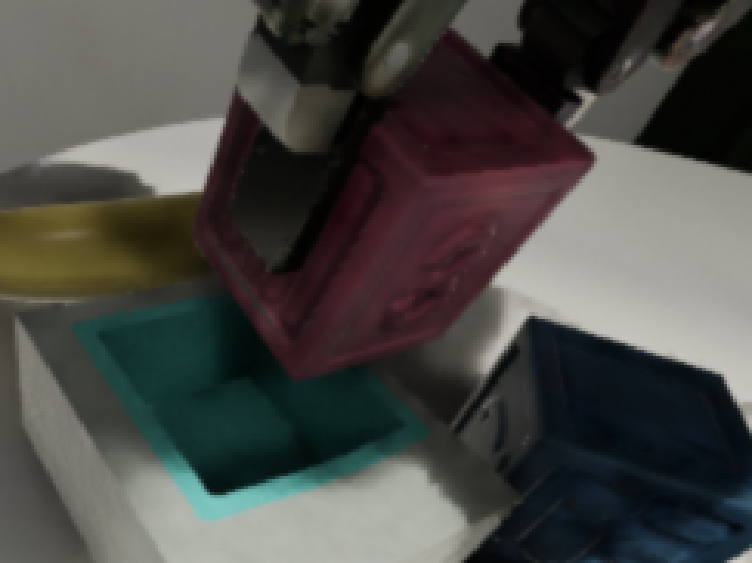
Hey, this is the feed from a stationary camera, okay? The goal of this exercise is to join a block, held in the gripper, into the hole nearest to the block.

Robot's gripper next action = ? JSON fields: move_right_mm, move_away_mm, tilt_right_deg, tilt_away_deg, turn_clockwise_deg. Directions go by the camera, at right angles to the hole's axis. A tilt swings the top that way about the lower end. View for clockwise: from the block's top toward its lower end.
{"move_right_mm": -8.3, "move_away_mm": -32.8, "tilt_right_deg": -8, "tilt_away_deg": 7, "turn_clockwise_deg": 1}
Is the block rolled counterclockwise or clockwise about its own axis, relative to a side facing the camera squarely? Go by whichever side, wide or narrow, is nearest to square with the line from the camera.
clockwise
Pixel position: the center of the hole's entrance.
(250, 379)
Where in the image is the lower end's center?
(314, 289)
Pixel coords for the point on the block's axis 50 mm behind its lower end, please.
(424, 99)
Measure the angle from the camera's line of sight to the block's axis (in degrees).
55°
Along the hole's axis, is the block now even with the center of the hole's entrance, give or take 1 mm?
no
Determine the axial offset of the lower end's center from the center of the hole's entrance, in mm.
9.7 mm
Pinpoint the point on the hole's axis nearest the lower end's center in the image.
(259, 347)
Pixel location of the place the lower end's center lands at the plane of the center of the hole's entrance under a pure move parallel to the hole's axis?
(303, 320)
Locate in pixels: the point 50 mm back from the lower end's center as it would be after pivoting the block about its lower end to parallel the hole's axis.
(392, 76)
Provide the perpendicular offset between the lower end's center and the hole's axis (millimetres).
33.9 mm
